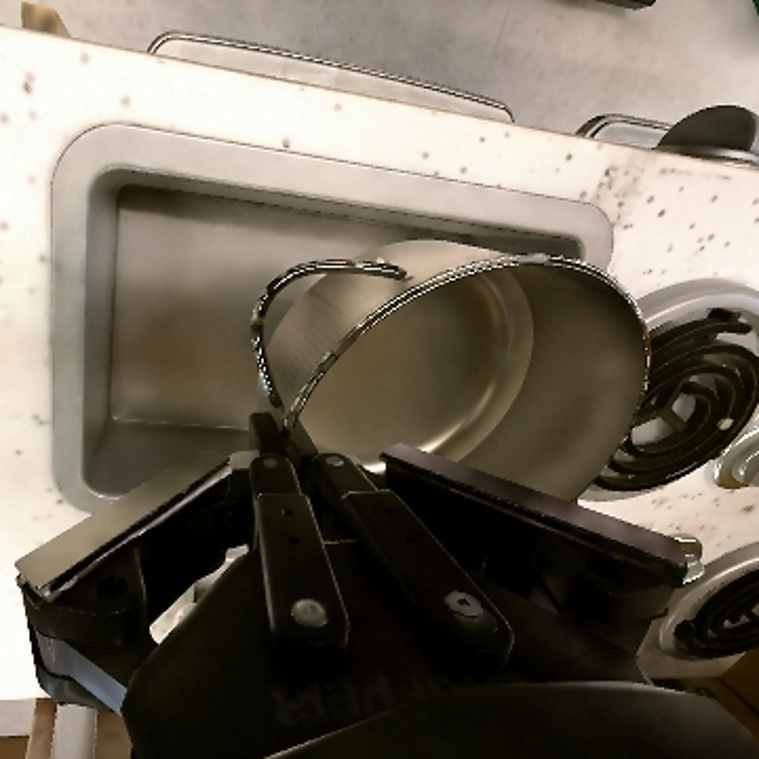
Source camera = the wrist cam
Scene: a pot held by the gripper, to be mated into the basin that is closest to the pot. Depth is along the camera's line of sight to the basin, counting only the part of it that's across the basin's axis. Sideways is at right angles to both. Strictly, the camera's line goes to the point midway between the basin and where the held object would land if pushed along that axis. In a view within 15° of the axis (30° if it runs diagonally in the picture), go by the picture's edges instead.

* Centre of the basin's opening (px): (316, 380)
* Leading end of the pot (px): (379, 372)
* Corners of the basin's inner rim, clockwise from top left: (89, 163), (594, 242), (454, 512), (81, 497)
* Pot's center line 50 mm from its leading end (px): (440, 431)
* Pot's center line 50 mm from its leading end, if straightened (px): (439, 428)
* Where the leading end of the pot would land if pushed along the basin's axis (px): (362, 356)
